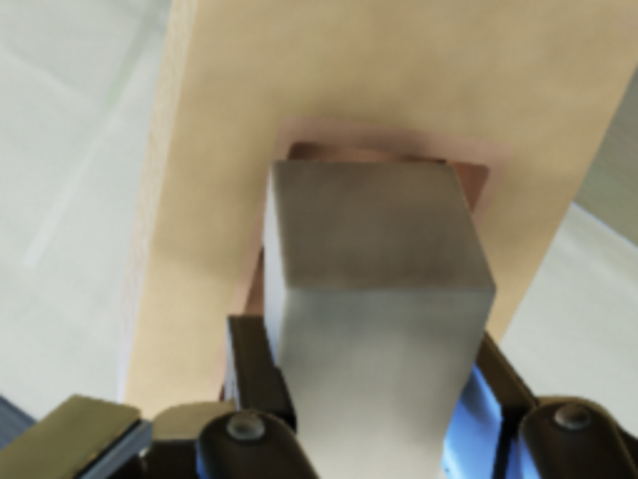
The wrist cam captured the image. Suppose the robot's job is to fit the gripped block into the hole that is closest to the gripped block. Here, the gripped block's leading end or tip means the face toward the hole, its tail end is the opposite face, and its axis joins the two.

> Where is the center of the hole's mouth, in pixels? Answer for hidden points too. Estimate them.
(342, 297)

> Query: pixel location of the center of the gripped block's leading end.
(339, 304)

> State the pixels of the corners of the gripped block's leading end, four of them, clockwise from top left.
(269, 157), (454, 161), (392, 417), (243, 419)

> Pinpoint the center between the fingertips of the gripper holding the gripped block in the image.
(346, 367)

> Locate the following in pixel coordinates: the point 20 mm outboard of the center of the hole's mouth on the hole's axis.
(358, 383)

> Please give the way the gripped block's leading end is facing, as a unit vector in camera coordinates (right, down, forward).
[-0.05, -0.62, 0.78]

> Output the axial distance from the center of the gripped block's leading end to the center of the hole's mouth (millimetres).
6.2 mm

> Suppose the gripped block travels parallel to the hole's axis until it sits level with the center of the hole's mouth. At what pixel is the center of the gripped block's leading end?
(335, 278)

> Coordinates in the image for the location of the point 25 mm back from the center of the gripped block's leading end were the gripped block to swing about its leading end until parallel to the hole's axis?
(359, 419)

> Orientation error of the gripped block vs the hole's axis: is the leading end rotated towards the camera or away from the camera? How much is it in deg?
Away, 2°

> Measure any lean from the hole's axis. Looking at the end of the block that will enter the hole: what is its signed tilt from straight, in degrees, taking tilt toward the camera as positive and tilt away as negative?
-2°

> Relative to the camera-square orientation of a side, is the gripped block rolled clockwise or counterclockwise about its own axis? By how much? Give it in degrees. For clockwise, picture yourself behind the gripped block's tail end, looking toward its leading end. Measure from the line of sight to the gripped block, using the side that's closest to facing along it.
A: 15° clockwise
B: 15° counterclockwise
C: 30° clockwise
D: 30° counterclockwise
A

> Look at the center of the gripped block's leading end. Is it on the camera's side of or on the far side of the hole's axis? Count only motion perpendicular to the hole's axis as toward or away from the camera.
Camera's side

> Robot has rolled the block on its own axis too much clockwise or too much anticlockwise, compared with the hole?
anticlockwise

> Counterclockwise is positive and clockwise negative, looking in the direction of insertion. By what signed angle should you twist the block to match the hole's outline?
-8°
